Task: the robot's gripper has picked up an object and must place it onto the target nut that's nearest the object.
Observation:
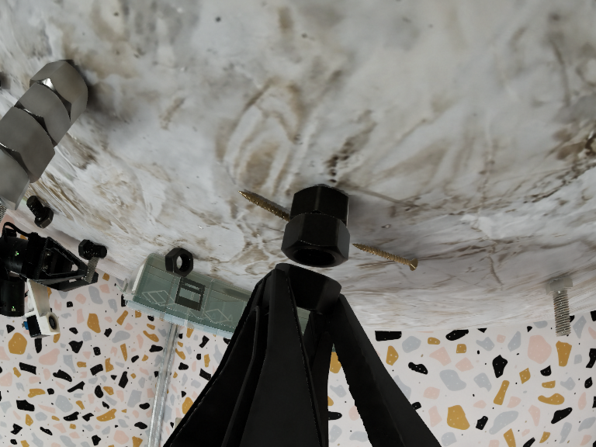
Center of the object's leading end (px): (310, 272)
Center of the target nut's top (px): (314, 258)
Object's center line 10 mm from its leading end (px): (300, 300)
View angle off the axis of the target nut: 69°
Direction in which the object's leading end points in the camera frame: [0.34, -0.91, 0.25]
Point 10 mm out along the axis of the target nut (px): (309, 285)
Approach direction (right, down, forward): [0.16, -0.87, 0.46]
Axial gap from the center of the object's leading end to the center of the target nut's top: 5 mm
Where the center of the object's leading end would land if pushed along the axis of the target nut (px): (312, 259)
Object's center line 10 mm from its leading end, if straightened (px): (305, 300)
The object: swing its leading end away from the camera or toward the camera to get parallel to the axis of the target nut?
Away
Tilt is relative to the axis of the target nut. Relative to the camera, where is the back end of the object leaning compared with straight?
Away from the camera
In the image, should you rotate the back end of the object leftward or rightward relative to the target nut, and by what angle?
Rightward, 11°
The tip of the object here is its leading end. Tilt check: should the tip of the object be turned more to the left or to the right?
left
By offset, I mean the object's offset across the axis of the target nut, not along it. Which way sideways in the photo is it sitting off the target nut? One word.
left
